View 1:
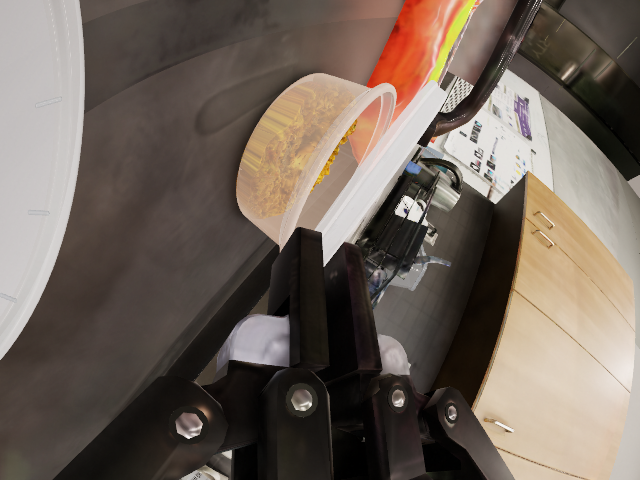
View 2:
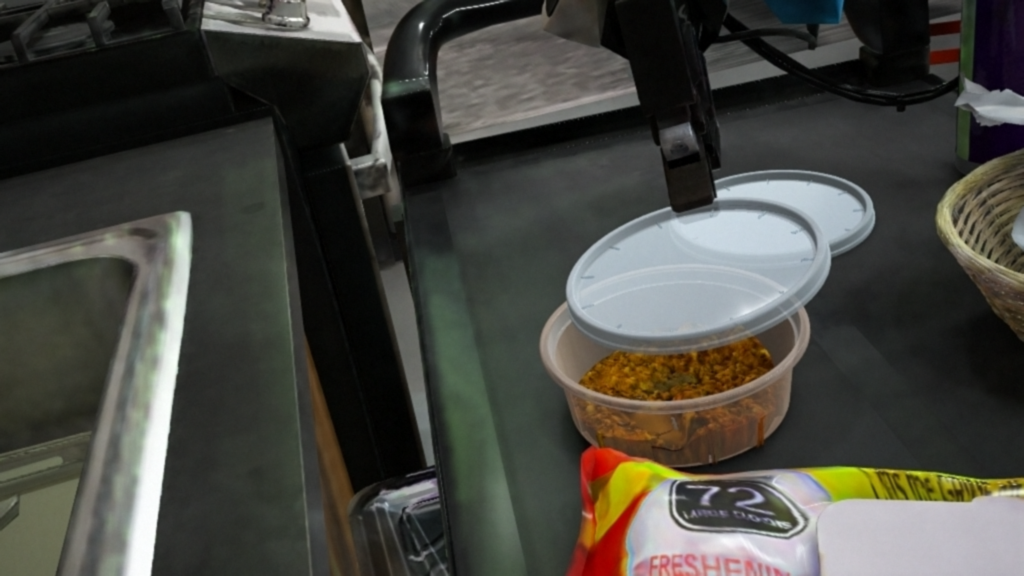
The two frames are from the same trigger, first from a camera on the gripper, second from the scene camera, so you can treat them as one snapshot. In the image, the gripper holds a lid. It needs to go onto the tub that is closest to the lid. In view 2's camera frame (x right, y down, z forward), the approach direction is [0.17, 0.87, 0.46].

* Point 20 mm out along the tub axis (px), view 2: [665, 286]
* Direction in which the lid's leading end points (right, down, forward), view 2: [0.29, 0.83, 0.47]
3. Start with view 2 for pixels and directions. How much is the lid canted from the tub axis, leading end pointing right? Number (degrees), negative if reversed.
7.1
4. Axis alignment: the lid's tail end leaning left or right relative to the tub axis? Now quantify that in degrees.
Left, 7.1°
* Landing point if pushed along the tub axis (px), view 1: [337, 176]
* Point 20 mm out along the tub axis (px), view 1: [377, 198]
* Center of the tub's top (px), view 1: [347, 180]
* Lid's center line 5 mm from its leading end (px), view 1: [365, 194]
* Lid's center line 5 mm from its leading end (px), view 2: [692, 266]
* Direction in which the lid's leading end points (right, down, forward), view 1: [-0.80, -0.60, 0.04]
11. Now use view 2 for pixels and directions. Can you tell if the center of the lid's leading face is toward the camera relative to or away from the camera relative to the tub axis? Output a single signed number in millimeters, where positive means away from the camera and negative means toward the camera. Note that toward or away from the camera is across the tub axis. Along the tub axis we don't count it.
24.2
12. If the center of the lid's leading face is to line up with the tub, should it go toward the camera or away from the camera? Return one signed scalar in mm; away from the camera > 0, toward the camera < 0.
-24.2
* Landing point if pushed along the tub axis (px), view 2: [696, 296]
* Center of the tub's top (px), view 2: [670, 325]
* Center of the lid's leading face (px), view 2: [694, 275]
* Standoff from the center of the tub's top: 10.9 mm
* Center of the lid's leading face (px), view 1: [357, 188]
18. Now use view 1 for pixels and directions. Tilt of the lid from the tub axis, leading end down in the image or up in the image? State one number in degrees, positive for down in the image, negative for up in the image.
-5.0
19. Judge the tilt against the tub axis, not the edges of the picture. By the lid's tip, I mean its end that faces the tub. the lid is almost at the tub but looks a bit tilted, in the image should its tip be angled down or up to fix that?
its tip should be angled down.
